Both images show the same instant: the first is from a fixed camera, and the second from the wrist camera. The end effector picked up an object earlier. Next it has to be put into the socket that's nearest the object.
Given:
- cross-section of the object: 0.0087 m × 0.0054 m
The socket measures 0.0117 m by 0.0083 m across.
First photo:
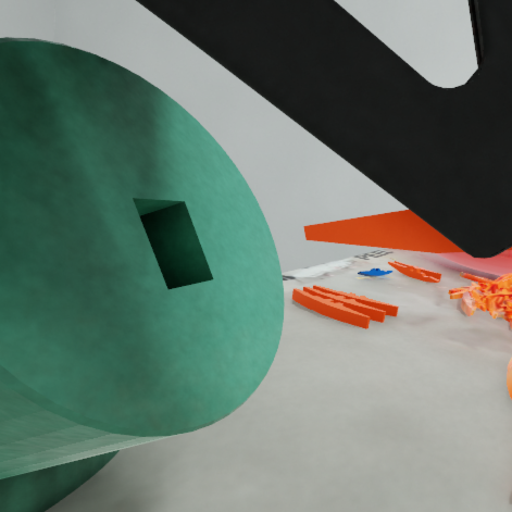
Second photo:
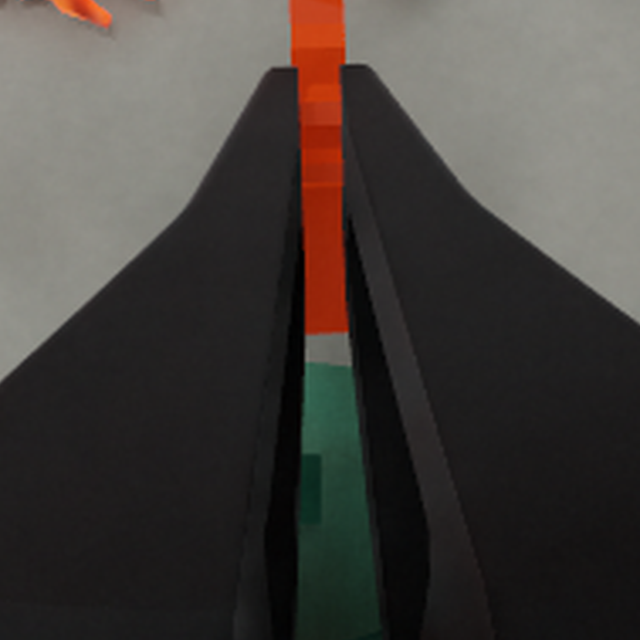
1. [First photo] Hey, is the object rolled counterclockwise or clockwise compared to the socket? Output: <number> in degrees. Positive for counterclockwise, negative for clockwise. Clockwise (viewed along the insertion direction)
1
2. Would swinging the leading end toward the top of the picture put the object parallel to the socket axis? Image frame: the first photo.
No
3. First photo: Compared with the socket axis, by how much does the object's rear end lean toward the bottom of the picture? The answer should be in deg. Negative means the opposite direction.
8
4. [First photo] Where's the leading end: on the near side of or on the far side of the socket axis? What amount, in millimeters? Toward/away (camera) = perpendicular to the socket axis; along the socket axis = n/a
5.8 mm to the near side
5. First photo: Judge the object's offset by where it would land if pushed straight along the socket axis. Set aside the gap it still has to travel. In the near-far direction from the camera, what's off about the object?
It's too near the camera.
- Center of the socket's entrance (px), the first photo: x=176, y=242
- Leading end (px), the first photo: x=315, y=233
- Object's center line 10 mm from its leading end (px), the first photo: x=400, y=221
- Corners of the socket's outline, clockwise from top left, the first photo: x=132, y=198, x=184, y=201, x=213, y=279, x=168, y=289
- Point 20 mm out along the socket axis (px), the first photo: x=314, y=199
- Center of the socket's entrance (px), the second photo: x=284, y=488
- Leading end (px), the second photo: x=325, y=329
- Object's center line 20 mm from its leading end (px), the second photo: x=320, y=164
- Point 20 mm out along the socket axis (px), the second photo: x=276, y=363
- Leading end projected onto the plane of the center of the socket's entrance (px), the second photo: x=329, y=461
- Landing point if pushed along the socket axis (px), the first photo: x=157, y=281
